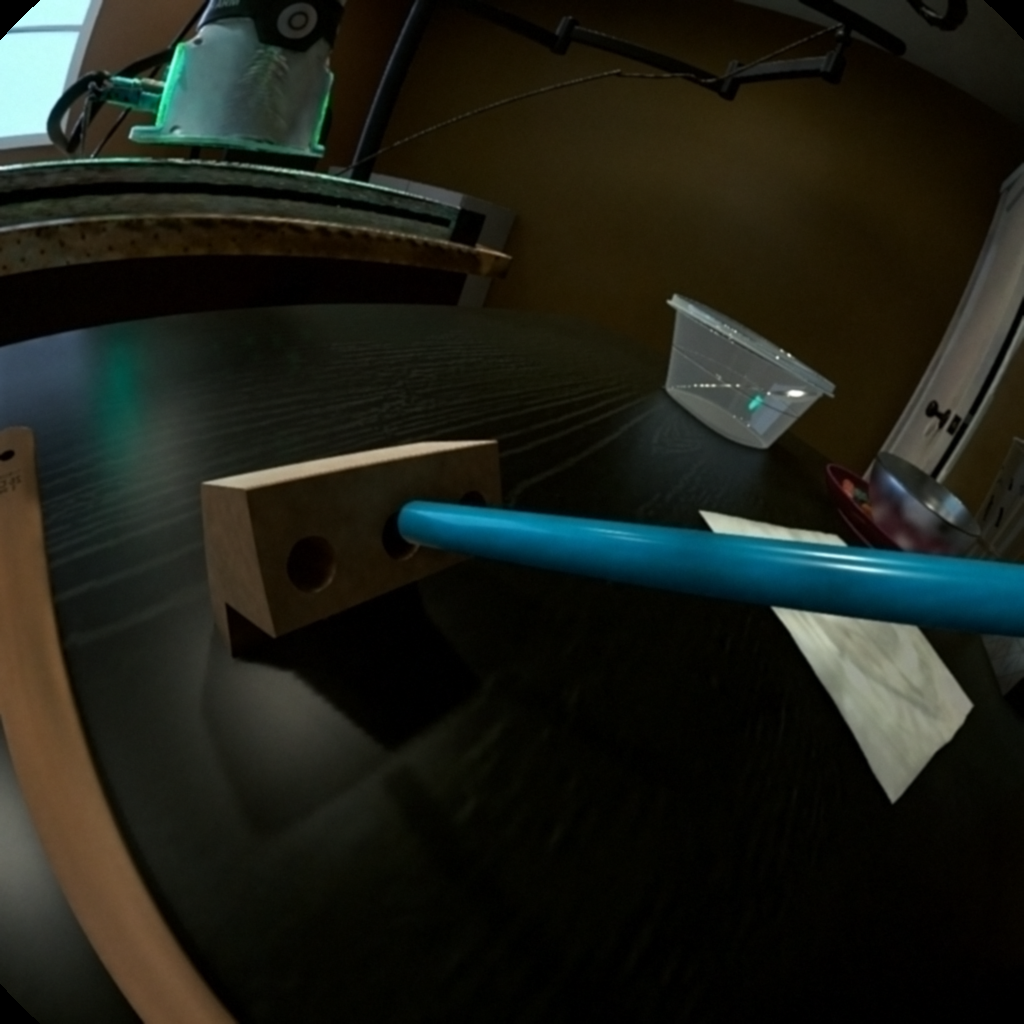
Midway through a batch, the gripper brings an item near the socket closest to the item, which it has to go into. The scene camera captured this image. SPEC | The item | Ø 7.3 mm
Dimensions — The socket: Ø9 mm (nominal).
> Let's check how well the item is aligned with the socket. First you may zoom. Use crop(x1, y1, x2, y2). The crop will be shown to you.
crop(320, 350, 540, 570)
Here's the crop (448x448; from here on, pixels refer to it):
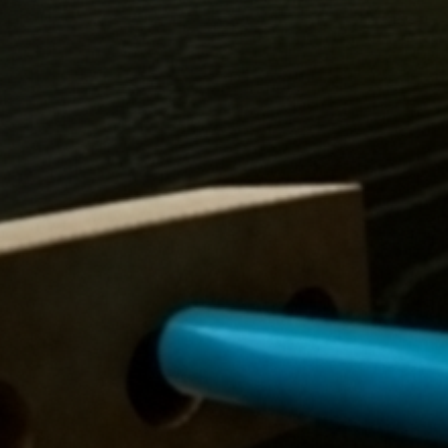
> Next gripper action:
Shift the item 0.0026 m down in the image. Then slide it straight in.
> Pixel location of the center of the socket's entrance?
(168, 377)
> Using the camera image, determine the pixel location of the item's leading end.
(186, 349)
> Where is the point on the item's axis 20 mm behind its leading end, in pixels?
(366, 376)
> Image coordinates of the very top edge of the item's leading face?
(193, 306)
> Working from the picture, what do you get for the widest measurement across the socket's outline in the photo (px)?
104 px
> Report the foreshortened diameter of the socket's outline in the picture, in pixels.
78 px
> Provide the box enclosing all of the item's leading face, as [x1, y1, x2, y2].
[152, 306, 217, 391]
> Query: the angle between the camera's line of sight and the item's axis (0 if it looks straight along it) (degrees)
40°
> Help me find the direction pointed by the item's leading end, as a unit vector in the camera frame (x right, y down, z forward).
[-0.79, -0.08, 0.61]
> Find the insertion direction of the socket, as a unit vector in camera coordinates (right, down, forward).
[-0.79, -0.08, 0.61]
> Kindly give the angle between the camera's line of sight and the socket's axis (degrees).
40°
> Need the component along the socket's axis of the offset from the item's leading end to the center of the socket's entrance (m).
0.0021 m
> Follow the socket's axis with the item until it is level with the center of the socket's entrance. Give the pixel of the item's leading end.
(170, 346)
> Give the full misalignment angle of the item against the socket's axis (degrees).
0°
